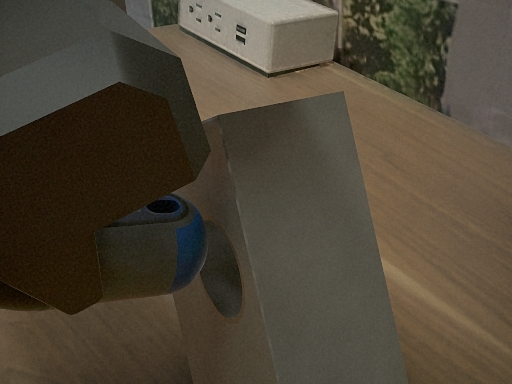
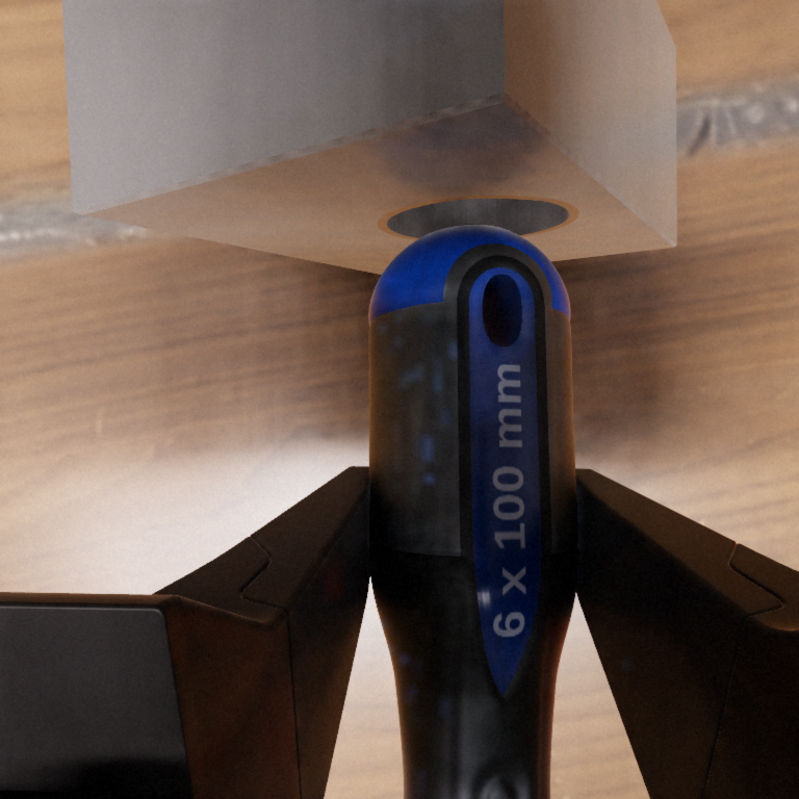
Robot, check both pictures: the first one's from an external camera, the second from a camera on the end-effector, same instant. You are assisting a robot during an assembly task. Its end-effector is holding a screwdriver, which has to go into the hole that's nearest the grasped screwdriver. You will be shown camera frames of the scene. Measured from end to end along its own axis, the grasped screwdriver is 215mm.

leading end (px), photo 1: (199, 238)
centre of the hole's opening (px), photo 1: (217, 269)
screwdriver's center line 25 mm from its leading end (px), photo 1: (129, 245)
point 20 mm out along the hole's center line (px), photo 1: (163, 285)
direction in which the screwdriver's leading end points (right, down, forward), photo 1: [0.85, -0.05, 0.52]
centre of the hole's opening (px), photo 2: (476, 222)
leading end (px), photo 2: (467, 237)
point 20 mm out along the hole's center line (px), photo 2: (478, 326)
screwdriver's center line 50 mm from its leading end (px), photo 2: (471, 529)
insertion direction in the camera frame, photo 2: [-0.03, -1.00, -0.05]
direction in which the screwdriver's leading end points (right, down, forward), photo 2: [0.00, -0.99, 0.13]
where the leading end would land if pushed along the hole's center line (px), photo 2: (466, 206)
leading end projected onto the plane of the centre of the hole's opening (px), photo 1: (214, 234)
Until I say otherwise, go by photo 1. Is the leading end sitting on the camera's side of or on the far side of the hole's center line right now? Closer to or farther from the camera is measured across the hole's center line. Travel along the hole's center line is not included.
camera's side
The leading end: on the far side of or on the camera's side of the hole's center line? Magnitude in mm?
camera's side, 5 mm
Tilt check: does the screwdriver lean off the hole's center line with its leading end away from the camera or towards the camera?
away
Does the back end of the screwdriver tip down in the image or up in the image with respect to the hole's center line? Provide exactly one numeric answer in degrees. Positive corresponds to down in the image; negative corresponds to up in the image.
-8.7
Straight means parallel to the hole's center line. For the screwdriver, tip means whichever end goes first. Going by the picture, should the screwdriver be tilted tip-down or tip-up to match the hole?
tip-up
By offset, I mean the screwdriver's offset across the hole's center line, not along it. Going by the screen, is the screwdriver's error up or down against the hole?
The error is up on the screen.
